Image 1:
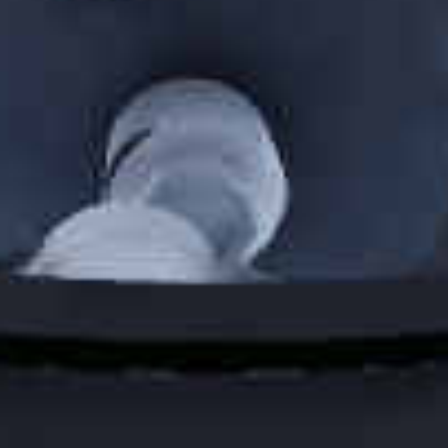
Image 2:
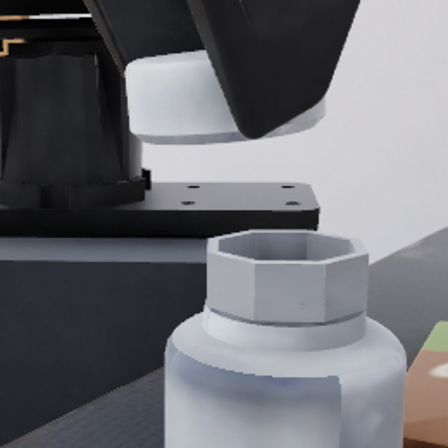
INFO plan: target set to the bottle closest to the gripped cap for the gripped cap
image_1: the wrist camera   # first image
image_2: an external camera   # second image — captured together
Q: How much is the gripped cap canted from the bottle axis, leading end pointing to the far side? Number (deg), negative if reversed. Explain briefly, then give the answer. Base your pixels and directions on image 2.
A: If it were straight, the gripped cap would be seen about 84° from end-on
It's seen about 83° from end-on
Its tail end leans 84 - 83 = 1° to the near side, so its leading end points to the far side
Answer: 1

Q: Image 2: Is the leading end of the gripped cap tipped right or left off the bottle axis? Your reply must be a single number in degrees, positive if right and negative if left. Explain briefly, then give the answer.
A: Leading end at [227, 132]
10 mm back along its center line: [222, 60]
If it were straight, that would be at [227, 59]
The difference has a component of 5.5 px left
At about 7.31 px/mm, that's 5.5 / 7.31 = 0.8 mm
Its tail end leans asin(0.8 / 10) = 5° that way, so its leading end points right
Answer: 5

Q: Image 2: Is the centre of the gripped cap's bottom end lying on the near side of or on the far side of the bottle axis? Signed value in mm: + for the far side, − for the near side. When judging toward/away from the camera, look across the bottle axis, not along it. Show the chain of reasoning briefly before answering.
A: Image 2: leading end at [227, 132], bottle at [285, 245]
Image 1: leading end at [126, 275], bottle at [200, 228]
Let g be the gap along the axis, d the offset away from image 2's camera, and s the offset to the right in image 2
s ≈ -8.0 mm
In image 2 it looks 15.9 mm out along the axis: 0.98 g + 0.22 d + 0.01 s = 15.9
In image 1 it looks -12.0 mm across the axis (right is positive): -0.74 d + 0.67 s = -12.0
Solving: g = 14.3 mm, d = 9.0 mm
Answer: 9.0

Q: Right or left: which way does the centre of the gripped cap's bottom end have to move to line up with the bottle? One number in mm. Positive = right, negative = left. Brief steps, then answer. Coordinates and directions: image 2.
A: Leading end at [227, 132], bottle at [285, 245]
Gap along the axis ≈ 14.3 mm
Pushed straight on, it lands at [226, 231]
Its miss has a component of 58.5 px left
Scale that way ≈ 7.33 px/mm
Offset = 58.5 / 7.33 = 8.0 mm
Answer: 8.0
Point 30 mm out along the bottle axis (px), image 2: [290, 13]
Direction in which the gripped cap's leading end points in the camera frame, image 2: [0.11, 0.97, 0.23]
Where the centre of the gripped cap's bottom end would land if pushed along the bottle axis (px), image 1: [126, 239]
